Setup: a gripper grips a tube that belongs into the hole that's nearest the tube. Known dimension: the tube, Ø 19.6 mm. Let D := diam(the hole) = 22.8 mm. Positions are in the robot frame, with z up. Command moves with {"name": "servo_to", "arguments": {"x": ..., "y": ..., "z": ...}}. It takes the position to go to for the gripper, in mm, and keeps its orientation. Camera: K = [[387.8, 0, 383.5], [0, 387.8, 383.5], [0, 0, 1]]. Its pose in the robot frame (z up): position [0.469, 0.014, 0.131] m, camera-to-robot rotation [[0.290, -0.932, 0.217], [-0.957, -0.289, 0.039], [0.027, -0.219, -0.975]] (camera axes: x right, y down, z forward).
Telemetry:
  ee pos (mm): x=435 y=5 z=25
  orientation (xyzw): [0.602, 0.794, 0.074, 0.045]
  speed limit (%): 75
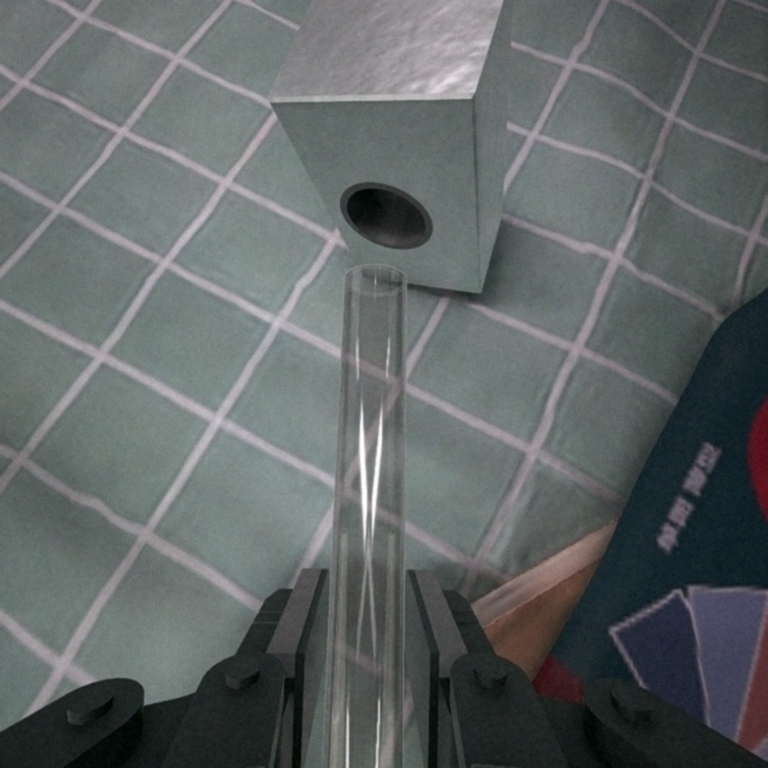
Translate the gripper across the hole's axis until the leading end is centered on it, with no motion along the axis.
{"name": "servo_to", "arguments": {"x": 435, "y": 6, "z": 38}}

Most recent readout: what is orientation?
[0.602, 0.794, 0.074, 0.045]
